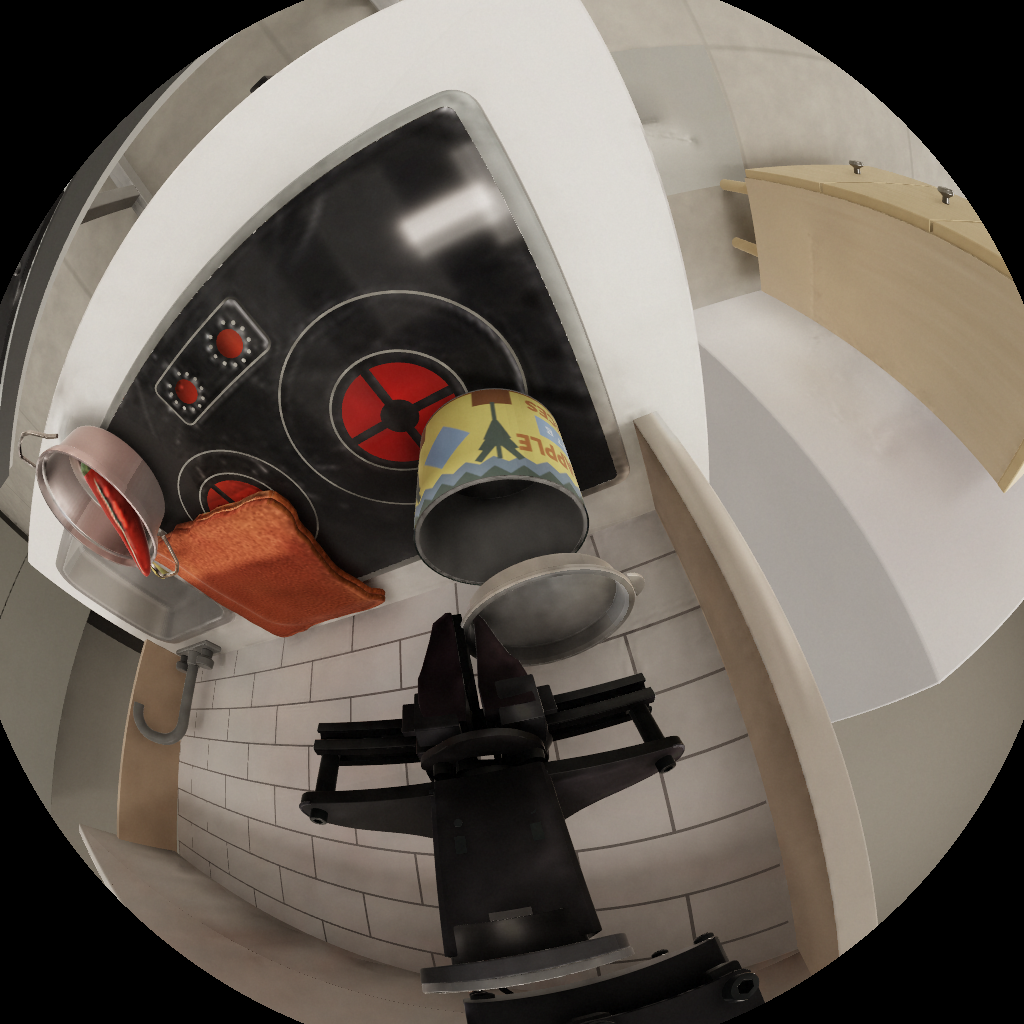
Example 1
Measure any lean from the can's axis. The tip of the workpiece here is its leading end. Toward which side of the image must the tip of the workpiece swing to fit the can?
Right
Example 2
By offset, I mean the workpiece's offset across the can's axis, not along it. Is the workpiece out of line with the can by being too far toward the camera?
No
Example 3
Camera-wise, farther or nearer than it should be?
Farther
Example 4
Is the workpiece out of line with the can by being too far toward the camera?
No
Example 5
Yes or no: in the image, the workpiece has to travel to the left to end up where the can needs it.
Yes
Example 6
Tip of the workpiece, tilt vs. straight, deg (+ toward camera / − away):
-6°
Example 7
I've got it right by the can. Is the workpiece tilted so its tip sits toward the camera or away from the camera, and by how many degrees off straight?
Tip away from the camera, 6°
